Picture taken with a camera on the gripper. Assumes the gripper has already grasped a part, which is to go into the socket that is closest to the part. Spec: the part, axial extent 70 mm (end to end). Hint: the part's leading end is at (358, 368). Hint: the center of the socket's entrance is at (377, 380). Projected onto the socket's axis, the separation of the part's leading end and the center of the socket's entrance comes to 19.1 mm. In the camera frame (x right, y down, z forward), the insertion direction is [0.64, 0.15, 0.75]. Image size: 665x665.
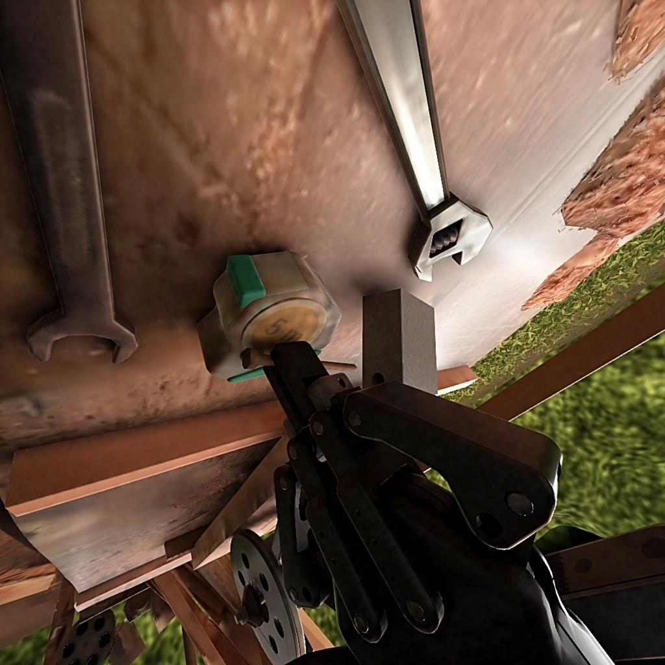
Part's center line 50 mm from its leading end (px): (286, 361)
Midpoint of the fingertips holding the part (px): (284, 353)
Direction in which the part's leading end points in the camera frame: [0.77, 0.14, 0.62]
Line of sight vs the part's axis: 45.5°
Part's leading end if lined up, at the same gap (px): (361, 379)
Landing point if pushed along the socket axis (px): (375, 369)
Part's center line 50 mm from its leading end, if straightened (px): (298, 362)
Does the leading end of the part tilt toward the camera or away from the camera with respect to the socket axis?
Toward
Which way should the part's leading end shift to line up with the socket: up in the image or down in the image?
Down
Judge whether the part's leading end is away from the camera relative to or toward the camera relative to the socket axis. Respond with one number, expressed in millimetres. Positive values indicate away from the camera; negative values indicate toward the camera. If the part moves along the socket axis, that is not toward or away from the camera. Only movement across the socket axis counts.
2.5
